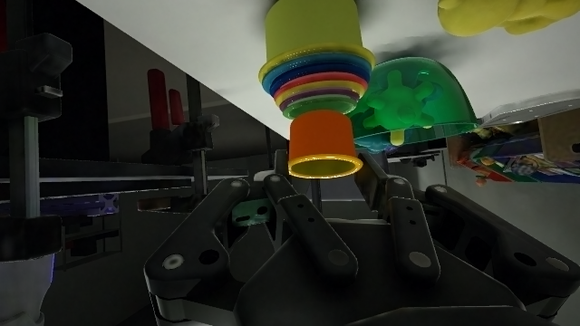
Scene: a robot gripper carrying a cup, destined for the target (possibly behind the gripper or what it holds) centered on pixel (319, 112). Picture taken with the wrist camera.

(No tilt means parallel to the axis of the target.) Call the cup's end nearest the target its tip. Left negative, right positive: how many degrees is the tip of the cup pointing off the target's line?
3°
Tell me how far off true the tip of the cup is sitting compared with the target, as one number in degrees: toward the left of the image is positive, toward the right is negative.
-3°
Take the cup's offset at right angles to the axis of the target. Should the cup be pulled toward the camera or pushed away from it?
pushed
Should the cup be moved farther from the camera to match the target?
Yes
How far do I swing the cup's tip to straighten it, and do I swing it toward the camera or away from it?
14°, toward the camera
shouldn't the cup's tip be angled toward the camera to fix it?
yes
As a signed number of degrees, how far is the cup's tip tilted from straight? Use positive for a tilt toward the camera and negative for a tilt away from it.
-14°
